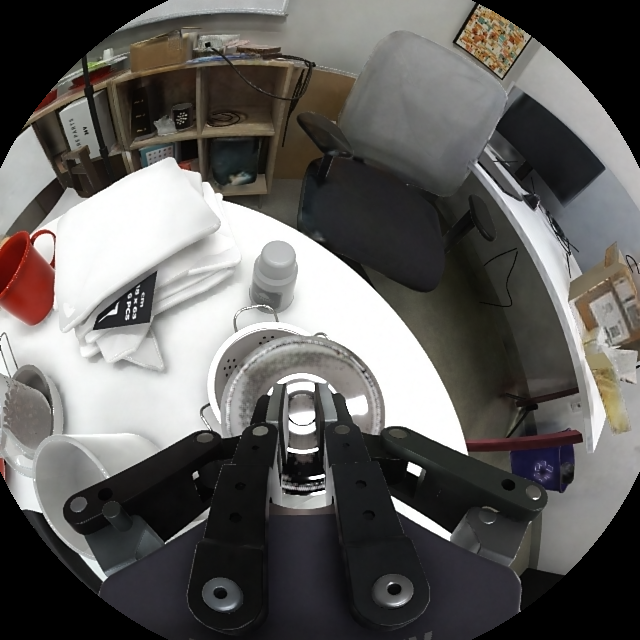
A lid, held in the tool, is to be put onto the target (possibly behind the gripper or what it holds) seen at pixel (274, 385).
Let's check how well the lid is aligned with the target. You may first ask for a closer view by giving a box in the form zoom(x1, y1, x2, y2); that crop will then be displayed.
zoom(170, 270, 460, 560)
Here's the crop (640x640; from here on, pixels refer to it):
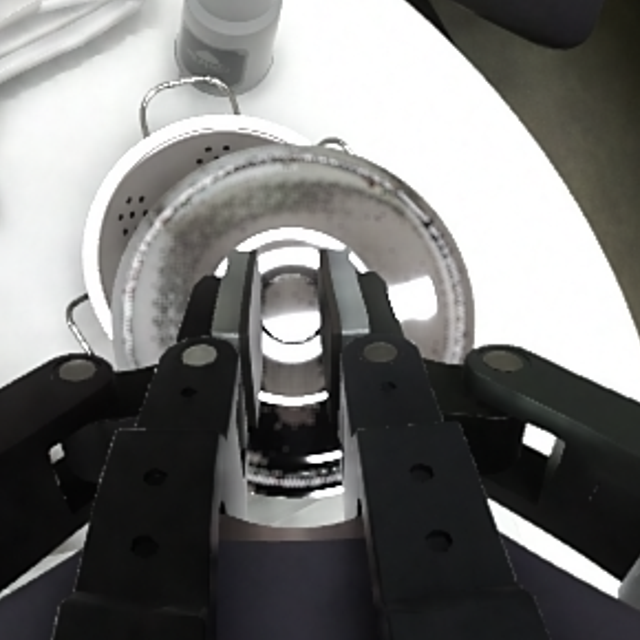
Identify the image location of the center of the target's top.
(231, 254)
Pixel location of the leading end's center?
(292, 316)
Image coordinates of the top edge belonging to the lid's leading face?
(295, 144)
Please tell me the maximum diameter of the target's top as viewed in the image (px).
293
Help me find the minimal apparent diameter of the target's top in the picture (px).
282
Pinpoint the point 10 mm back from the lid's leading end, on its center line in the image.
(292, 312)
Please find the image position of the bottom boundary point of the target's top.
(227, 403)
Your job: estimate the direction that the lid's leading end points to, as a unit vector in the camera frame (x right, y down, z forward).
[-0.06, 0.45, 0.89]
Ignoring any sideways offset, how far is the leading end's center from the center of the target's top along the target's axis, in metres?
Can't tell exactly when looking along the axis: probably 0.0360 to 0.0550 m. A side view would help.
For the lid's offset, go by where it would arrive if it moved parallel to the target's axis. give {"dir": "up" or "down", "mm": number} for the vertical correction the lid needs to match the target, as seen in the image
{"dir": "up", "mm": 21.0}
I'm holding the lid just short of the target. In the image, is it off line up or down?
down
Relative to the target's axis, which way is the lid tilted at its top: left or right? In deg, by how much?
11.3° left
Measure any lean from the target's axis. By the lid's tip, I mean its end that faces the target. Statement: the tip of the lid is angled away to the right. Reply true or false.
true
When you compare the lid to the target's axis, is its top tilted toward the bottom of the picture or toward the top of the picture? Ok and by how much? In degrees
3.9° up
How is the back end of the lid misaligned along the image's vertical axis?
Tilted up
